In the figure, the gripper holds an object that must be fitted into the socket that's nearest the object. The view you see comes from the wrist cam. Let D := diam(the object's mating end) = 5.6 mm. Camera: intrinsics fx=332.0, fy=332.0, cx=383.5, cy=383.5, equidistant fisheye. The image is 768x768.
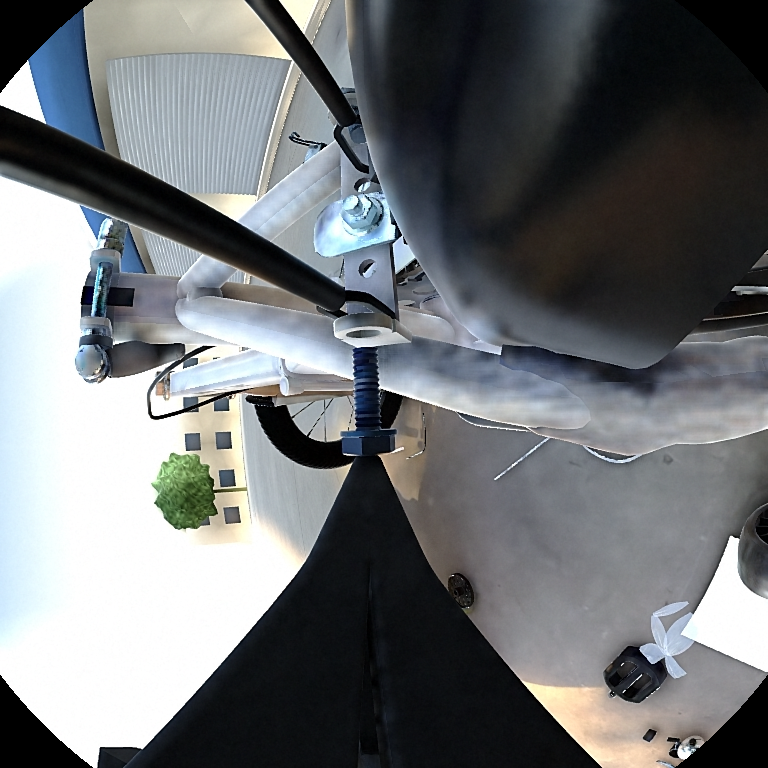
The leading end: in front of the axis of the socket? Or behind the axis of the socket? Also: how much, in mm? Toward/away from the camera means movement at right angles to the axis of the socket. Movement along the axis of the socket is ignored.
3.2 mm behind
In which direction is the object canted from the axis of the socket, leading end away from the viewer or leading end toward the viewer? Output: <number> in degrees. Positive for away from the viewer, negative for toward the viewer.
1
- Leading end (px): [364, 349]
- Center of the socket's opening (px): [363, 333]
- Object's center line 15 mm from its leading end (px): [368, 420]
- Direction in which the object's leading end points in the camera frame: [-0.05, -0.99, 0.12]
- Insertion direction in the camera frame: [-0.06, -0.99, 0.09]
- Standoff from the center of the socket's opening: 2.7 mm
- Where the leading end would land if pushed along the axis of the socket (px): [364, 337]
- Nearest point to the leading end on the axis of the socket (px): [364, 346]
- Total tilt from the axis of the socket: 2°
